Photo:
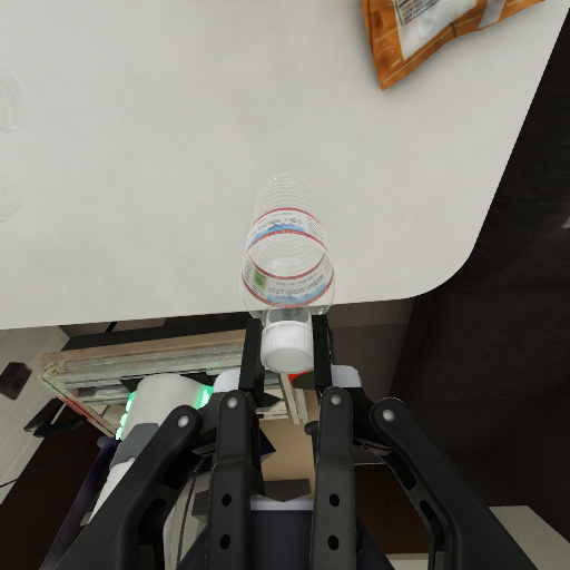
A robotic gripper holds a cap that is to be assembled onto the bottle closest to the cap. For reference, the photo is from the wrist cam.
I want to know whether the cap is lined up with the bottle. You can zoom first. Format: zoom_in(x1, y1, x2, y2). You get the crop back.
zoom_in(230, 280, 350, 400)
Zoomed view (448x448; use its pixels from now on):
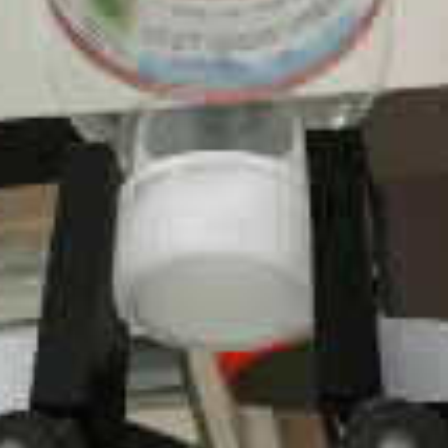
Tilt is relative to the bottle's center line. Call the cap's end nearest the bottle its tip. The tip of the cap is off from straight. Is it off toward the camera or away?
toward
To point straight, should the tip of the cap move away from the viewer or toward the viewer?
away
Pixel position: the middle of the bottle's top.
(218, 148)
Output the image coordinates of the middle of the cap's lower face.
(219, 210)
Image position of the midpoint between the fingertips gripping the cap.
(218, 180)
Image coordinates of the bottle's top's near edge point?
(216, 74)
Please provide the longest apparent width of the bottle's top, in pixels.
199
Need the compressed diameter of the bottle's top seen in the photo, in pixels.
139
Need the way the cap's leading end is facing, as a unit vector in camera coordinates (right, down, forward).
[0.02, -0.72, 0.69]
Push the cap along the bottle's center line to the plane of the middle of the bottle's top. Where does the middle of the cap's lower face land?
(217, 150)
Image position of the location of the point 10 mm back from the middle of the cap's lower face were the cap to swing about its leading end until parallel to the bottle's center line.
(220, 269)
